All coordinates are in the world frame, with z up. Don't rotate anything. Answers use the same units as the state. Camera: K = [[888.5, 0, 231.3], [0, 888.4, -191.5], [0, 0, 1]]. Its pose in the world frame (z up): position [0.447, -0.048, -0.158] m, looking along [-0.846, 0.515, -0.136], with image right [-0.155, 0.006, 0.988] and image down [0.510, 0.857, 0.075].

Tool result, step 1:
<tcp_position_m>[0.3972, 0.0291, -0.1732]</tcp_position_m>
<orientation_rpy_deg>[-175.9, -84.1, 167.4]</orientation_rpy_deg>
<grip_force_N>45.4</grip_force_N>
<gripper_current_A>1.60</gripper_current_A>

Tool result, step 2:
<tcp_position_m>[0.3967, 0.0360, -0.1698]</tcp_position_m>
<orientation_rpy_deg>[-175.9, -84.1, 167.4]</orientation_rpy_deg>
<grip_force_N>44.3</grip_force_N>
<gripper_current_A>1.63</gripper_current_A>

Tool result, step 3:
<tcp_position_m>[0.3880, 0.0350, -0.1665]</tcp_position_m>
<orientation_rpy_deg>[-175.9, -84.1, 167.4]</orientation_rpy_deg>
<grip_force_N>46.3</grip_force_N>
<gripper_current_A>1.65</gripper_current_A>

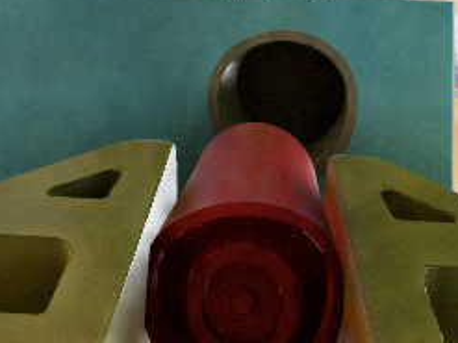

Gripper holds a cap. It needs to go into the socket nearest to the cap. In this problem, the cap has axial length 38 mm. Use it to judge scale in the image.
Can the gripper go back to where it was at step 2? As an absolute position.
[0.3967, 0.0360, -0.1698]

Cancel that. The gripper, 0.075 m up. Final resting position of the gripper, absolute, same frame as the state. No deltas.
[0.3880, 0.0350, -0.0915]

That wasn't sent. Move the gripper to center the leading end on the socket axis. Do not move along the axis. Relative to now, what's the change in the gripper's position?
[-0.0062, -0.0068, 0.0023]
